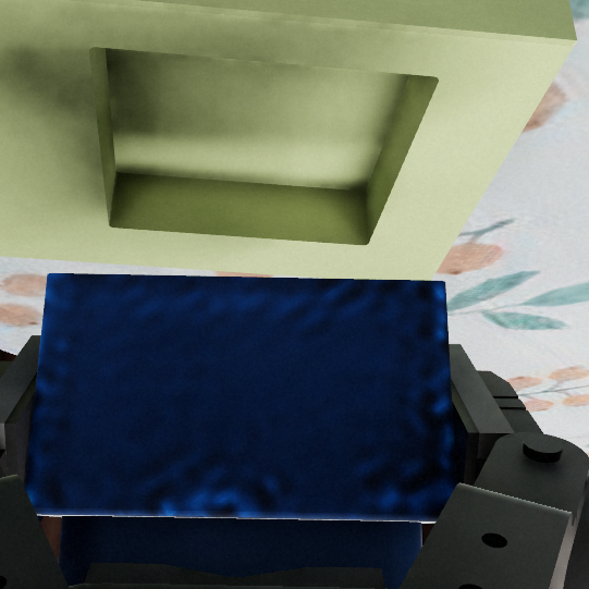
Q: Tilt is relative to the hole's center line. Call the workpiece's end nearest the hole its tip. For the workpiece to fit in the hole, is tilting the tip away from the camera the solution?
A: Yes
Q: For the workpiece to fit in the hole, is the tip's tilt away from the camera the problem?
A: No
